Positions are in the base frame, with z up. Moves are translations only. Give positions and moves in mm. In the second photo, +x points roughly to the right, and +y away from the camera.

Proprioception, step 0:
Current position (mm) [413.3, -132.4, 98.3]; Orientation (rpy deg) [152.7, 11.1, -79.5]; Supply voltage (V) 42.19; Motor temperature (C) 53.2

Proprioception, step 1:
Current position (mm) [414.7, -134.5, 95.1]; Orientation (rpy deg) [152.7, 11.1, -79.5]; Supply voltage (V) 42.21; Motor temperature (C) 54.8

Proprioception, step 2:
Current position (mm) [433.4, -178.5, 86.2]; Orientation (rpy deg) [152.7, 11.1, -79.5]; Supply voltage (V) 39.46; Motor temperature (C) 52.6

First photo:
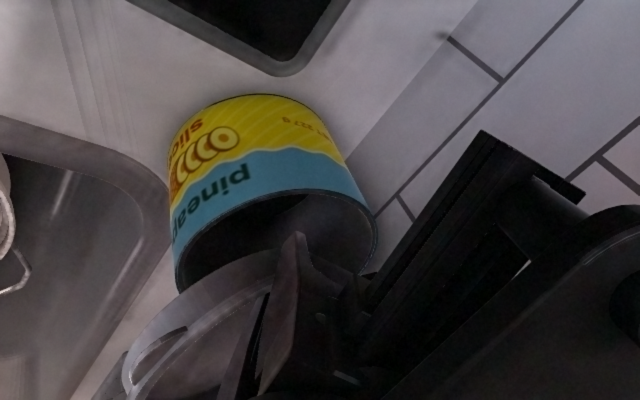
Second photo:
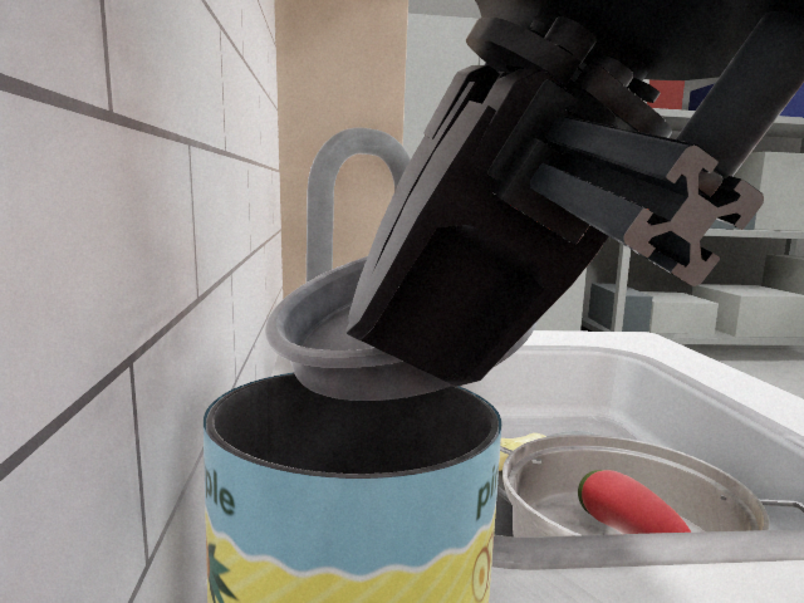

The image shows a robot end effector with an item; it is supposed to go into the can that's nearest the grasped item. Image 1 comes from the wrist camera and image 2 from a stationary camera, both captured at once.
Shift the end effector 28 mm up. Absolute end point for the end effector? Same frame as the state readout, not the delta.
[433.4, -178.5, 114.2]
